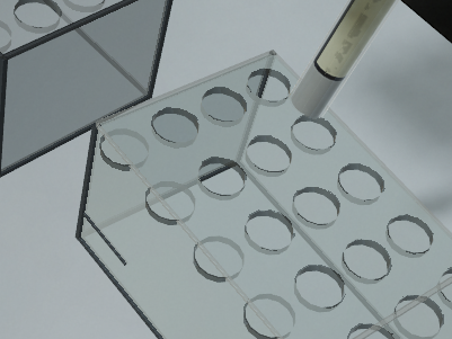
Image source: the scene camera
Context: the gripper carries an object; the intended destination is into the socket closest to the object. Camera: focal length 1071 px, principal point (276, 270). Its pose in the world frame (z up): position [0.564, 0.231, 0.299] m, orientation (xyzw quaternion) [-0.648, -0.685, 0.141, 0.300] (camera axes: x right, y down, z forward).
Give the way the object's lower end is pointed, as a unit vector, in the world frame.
[0.07, -0.22, -0.97]
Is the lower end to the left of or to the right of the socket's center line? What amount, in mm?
Right, 4.7 mm
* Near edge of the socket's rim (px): (263, 169)
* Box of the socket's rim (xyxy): [246, 136, 291, 171]
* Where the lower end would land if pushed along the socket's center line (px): (288, 157)
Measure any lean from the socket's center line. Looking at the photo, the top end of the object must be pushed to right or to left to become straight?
left
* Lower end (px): (306, 104)
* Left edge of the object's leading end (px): (289, 95)
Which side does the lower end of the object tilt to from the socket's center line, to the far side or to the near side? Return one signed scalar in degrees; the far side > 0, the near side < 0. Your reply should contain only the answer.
-7
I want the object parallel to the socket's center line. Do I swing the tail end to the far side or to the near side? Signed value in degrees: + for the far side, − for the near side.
-7
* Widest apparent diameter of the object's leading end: 40 px
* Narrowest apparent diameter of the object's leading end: 22 px
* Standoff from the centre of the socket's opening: 18.9 mm
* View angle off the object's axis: 56 degrees
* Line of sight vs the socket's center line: 44 degrees
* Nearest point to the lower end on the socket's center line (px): (287, 100)
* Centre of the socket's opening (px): (269, 153)
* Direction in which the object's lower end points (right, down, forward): [-0.43, 0.60, 0.67]
